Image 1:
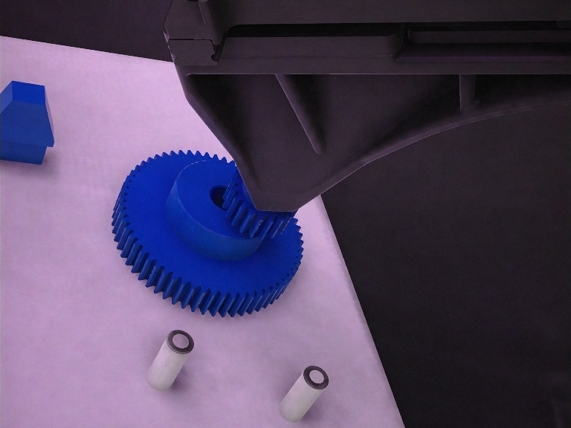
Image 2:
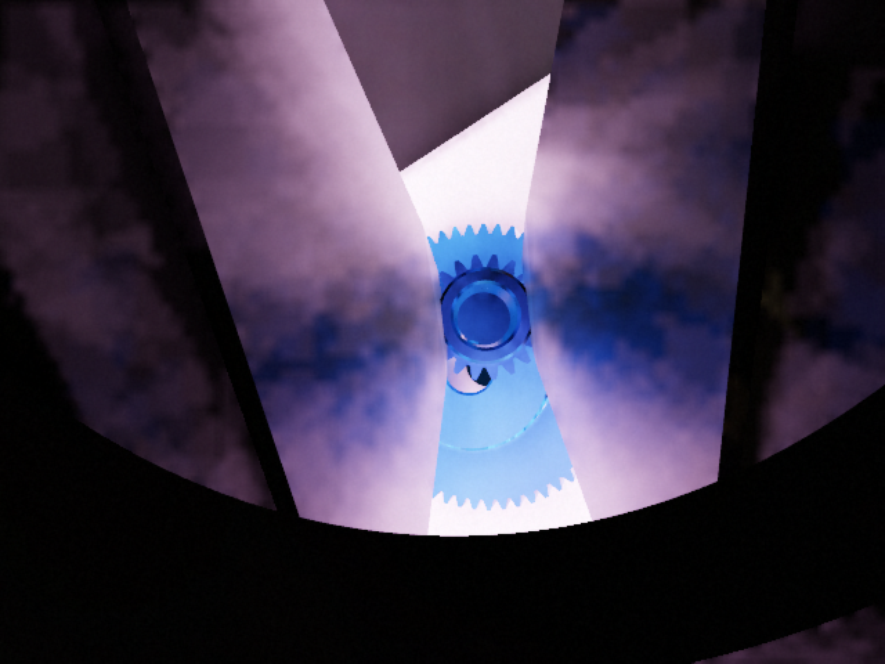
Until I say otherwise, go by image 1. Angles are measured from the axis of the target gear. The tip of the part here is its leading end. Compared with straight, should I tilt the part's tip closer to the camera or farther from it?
Closer to the camera.
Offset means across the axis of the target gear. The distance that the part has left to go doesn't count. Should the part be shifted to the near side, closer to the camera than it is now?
No
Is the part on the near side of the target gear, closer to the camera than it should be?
Yes
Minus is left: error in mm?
10 mm
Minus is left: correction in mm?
-10 mm
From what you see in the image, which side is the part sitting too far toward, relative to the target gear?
The right
